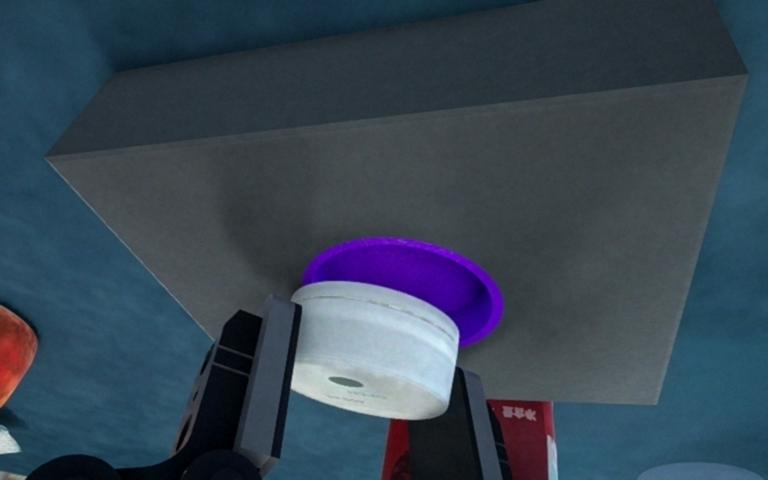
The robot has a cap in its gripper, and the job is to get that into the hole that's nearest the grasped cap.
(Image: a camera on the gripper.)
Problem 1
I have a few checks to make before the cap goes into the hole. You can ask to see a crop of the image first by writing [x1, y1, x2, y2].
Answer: [200, 50, 630, 480]
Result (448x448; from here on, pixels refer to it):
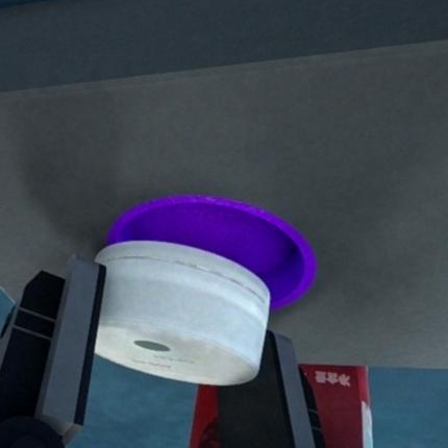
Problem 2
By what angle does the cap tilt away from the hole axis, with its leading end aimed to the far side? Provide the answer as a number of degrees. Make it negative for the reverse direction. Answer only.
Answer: -10
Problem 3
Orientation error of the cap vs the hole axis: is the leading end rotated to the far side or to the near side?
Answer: Near side
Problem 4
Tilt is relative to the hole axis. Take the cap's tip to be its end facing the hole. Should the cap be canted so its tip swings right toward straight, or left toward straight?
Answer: Left
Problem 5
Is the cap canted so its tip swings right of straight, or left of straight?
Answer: Right
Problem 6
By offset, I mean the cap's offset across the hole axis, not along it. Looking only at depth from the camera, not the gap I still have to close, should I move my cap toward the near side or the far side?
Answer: Toward the near side.
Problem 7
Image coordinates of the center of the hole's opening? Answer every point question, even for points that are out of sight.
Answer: [208, 263]
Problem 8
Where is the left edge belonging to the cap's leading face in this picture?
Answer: [96, 262]
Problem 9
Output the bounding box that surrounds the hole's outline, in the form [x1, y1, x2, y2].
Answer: [116, 202, 304, 310]
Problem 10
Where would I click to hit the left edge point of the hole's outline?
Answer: [116, 246]
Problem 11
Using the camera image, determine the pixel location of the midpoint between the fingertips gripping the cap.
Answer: [166, 340]
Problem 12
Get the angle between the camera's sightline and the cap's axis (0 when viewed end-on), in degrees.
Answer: 69
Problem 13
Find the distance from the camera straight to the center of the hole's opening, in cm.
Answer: 12.8 cm
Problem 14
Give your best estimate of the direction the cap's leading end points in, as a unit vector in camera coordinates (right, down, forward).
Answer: [0.21, -0.85, 0.49]
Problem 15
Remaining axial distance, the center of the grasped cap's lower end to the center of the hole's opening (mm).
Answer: 3.7 mm
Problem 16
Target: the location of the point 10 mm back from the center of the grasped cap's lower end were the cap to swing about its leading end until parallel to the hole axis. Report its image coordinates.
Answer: [174, 321]
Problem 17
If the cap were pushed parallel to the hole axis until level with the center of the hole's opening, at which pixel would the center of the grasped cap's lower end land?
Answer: [184, 268]
